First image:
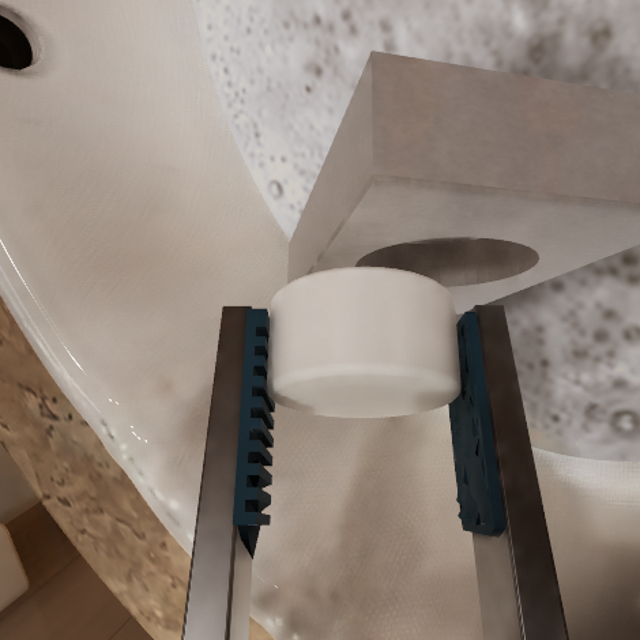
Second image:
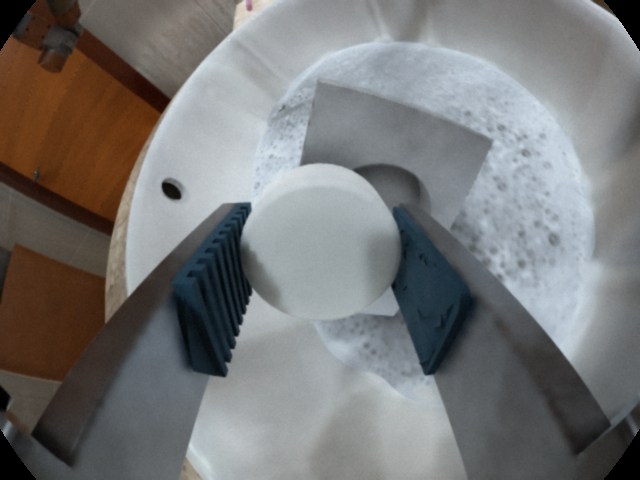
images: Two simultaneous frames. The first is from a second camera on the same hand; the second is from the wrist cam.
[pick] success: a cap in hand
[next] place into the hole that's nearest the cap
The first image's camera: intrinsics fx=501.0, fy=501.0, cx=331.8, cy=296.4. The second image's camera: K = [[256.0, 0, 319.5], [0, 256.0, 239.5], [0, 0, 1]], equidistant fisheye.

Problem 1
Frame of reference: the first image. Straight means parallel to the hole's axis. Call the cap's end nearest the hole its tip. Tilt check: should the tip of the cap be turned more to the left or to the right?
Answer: right

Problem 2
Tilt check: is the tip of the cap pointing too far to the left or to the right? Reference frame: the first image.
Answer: left

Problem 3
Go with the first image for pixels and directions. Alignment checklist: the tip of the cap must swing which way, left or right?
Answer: right

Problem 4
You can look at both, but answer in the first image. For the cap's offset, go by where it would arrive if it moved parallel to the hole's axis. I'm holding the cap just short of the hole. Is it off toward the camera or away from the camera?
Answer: It's off toward the camera.

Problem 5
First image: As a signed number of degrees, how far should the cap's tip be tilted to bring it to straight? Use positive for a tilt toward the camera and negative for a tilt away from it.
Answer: +13°

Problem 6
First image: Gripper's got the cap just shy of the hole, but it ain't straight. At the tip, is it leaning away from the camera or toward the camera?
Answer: Away

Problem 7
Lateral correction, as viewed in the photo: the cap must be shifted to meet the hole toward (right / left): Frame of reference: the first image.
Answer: Right
